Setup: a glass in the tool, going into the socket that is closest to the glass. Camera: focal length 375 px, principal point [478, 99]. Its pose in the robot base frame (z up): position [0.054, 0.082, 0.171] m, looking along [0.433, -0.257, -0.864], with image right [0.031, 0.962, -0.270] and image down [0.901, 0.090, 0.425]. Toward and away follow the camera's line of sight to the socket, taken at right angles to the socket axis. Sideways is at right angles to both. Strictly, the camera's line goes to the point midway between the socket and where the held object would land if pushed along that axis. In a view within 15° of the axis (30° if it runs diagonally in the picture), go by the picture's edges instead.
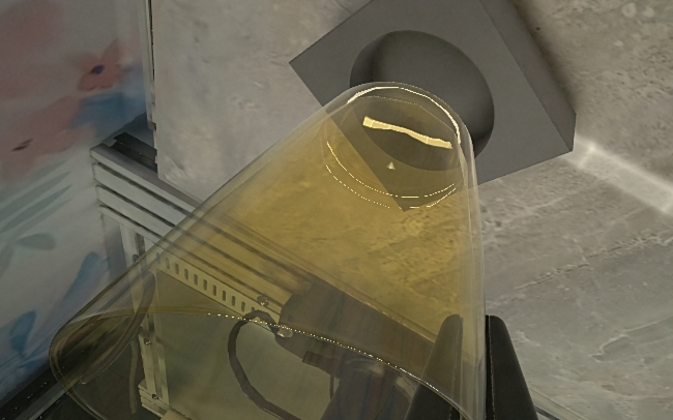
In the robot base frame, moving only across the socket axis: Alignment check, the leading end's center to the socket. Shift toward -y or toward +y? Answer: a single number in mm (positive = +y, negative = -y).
0.3
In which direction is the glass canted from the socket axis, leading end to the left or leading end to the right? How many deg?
11.4 degrees left
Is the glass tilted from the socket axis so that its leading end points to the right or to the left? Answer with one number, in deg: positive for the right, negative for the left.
-11.4
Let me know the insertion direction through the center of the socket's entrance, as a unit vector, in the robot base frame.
[0.00, 0.00, -1.00]
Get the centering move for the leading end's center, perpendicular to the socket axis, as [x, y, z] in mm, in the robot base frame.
[-7.4, 0.3, 0.0]
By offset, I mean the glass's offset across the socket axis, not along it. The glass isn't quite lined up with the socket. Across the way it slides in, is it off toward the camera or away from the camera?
away
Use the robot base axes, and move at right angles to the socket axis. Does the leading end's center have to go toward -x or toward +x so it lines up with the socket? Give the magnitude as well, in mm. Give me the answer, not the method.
7.4 mm -x
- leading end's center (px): [398, 146]
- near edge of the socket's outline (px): [464, 53]
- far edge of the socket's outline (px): [381, 149]
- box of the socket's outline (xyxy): [349, 30, 494, 170]
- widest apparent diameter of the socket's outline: 157 px
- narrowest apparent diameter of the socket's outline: 126 px
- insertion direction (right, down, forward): [0.27, -0.42, 0.86]
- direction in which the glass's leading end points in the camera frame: [0.08, -0.51, 0.86]
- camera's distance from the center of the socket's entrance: 17.0 cm
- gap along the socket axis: 21.8 mm
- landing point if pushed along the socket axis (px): [419, 120]
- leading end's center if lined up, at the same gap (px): [396, 130]
